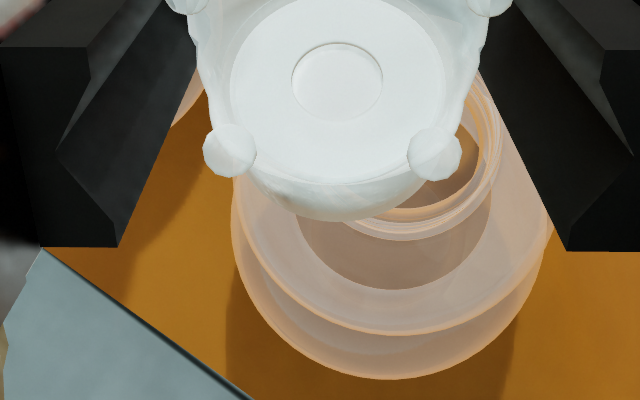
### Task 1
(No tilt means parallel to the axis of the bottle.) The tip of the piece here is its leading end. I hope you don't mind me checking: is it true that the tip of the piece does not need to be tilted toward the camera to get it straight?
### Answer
Yes
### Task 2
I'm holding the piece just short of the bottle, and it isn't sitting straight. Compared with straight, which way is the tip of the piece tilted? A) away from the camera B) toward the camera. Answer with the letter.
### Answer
B
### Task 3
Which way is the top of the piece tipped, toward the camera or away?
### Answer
away
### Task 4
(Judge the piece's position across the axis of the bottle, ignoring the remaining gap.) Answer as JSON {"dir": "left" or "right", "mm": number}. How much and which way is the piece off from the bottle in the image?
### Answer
{"dir": "left", "mm": 11.8}
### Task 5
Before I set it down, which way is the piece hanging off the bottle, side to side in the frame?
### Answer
Left
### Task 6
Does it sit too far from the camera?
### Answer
No.
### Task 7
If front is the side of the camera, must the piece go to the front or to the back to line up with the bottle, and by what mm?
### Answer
To the back, 1.9 mm.
